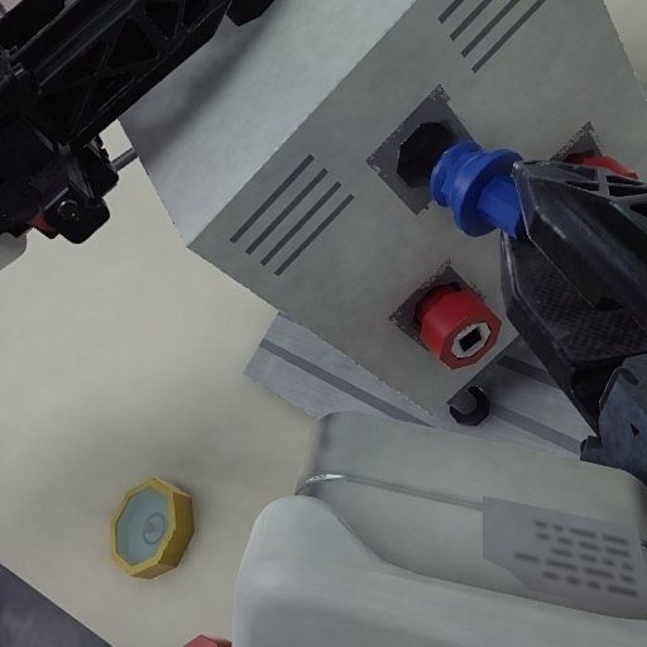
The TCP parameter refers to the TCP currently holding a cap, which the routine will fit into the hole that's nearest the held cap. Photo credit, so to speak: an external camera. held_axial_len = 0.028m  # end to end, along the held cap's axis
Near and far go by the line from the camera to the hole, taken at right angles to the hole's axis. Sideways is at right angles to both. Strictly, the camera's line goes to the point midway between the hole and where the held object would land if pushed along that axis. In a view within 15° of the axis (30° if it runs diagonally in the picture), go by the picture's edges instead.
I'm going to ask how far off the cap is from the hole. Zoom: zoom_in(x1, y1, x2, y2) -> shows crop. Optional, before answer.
zoom_in(370, 80, 540, 250)
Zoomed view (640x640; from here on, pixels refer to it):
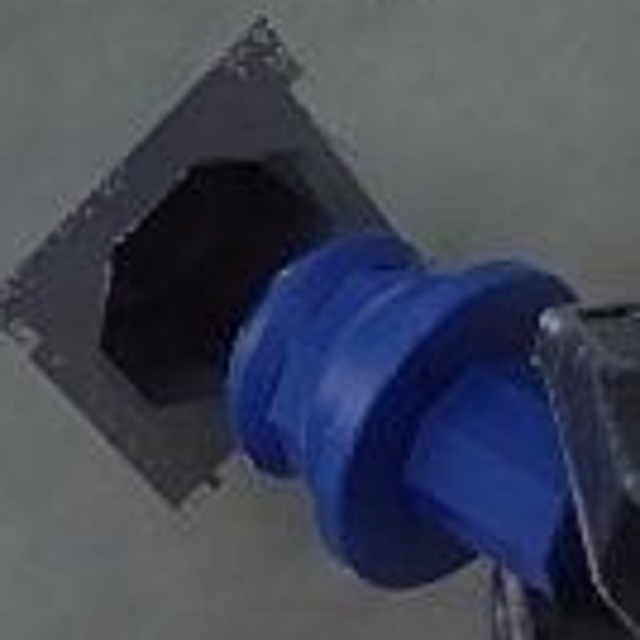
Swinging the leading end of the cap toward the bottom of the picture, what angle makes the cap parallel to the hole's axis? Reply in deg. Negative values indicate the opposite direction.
-6
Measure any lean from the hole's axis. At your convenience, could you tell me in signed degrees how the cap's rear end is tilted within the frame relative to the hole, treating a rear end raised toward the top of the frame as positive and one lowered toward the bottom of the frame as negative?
+6°
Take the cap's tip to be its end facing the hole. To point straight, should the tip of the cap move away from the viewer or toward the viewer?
away
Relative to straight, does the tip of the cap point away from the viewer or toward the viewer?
toward
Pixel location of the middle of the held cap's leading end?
(306, 342)
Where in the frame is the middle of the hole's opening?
(222, 289)
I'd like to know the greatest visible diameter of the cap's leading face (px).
254 px
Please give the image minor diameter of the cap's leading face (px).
148 px
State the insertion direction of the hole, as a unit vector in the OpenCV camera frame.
[-0.41, -0.58, 0.70]
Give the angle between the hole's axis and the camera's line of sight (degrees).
41°
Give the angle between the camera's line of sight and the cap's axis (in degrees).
53°
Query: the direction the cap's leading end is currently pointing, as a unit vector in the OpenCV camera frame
[-0.58, -0.54, 0.61]
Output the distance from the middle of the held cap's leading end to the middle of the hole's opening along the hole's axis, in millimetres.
11 mm
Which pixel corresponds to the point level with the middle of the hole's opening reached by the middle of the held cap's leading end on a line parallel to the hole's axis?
(226, 279)
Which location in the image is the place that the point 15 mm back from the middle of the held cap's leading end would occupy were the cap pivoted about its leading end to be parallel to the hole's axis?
(430, 439)
